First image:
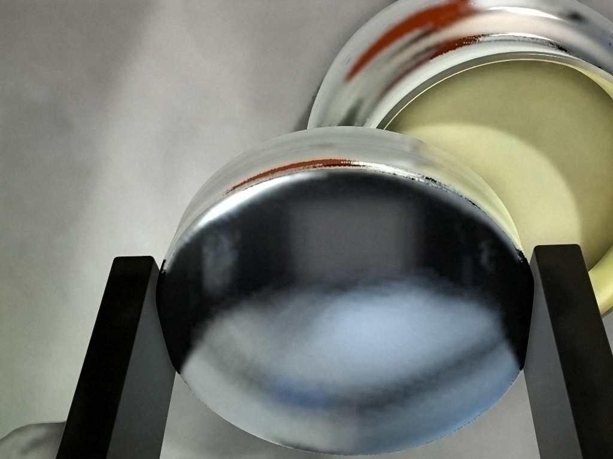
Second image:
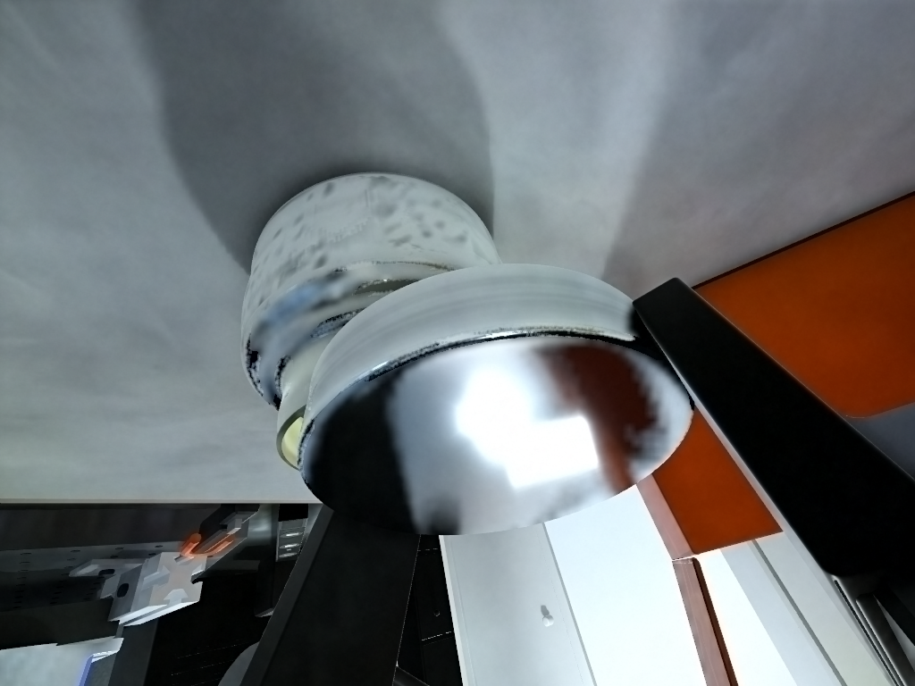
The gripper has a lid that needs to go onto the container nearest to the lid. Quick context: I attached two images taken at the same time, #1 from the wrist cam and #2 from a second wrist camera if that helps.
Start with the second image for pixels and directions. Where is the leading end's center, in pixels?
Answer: [486, 405]
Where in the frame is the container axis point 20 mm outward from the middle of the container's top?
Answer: [414, 523]
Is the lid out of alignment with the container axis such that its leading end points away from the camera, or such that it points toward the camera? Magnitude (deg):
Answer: 9° away
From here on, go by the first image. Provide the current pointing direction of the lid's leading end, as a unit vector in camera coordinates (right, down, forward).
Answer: [0.07, -0.53, 0.84]
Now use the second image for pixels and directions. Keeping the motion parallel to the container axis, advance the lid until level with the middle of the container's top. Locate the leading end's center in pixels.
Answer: [476, 371]
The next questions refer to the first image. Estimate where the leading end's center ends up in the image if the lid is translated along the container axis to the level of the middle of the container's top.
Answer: [344, 268]
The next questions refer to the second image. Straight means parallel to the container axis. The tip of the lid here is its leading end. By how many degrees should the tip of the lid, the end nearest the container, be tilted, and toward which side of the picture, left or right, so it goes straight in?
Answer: 6° to the left
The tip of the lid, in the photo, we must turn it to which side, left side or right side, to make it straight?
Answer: left
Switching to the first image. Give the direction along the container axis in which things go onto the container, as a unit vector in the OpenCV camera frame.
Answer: [0.08, -0.37, 0.93]
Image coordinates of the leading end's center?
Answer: [343, 286]
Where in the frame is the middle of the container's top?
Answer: [507, 216]
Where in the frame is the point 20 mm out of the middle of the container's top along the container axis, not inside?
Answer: [535, 261]
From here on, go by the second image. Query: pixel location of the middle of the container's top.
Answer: [404, 439]
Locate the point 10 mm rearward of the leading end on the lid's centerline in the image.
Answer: [495, 453]
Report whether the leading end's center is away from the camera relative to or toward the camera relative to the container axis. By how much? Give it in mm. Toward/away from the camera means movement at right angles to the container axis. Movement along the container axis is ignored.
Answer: 25.5 mm toward
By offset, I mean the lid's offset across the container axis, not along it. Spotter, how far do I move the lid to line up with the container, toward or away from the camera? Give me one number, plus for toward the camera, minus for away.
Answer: -25.5 mm
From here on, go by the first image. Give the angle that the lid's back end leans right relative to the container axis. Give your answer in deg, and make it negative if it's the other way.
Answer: -3
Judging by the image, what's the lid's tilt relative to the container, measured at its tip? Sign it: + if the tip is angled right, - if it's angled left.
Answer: 3°
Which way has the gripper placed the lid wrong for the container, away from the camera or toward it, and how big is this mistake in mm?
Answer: Away from the camera, 2.7 mm.
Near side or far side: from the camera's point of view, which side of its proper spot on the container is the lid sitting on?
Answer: Far side
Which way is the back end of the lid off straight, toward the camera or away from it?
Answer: Away from the camera, by 10°.
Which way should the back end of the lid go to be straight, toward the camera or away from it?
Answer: Toward the camera, by 10°.
